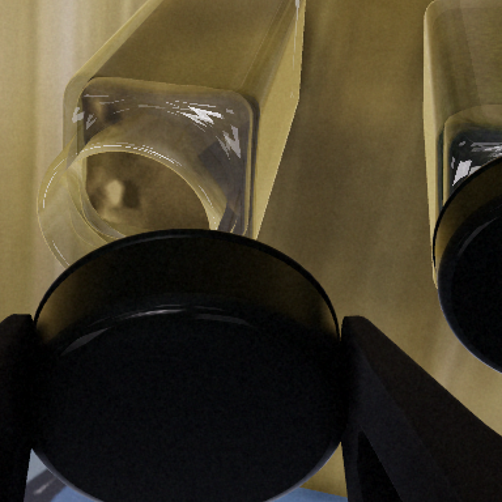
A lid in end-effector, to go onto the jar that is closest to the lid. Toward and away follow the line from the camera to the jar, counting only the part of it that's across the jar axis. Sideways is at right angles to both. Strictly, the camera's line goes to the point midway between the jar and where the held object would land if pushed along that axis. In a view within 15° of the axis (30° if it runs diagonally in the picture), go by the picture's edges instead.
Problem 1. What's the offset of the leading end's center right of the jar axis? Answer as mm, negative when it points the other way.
+16.7

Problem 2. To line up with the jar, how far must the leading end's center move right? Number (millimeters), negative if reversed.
-16.7

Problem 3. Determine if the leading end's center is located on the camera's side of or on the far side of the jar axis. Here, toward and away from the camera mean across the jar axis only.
Camera's side

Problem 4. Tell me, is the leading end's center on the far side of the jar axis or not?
No

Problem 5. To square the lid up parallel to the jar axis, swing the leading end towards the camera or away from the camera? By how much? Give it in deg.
Away, 0.2°

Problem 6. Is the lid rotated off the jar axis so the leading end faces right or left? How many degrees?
Left, 15.3°
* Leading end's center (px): [185, 345]
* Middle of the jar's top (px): [127, 228]
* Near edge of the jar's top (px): [161, 149]
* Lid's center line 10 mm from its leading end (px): [185, 404]

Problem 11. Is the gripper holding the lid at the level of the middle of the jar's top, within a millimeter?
No
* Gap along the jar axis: 34.1 mm
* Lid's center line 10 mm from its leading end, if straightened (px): [167, 397]
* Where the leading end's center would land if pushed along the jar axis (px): [232, 217]
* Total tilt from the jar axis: 15.3°
